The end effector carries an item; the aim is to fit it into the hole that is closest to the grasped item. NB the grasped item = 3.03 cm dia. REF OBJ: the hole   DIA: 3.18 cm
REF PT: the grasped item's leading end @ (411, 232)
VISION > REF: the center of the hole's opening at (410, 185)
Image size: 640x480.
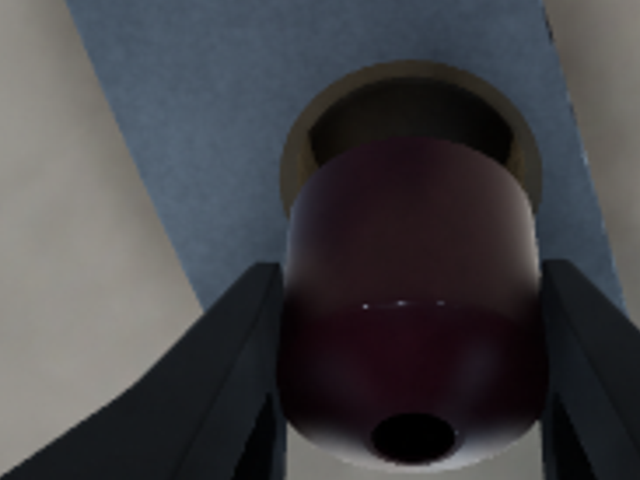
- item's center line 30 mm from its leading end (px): (413, 425)
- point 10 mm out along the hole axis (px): (410, 219)
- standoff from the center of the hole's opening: 14.6 mm
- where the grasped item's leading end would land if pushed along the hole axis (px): (411, 181)

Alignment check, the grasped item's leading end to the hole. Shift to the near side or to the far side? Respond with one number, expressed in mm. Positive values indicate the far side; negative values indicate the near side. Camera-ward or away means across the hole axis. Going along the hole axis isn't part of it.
+0.6

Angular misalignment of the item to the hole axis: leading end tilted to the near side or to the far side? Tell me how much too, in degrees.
near side, 13°

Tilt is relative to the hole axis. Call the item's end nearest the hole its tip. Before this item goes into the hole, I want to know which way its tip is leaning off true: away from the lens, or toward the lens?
Toward the lens
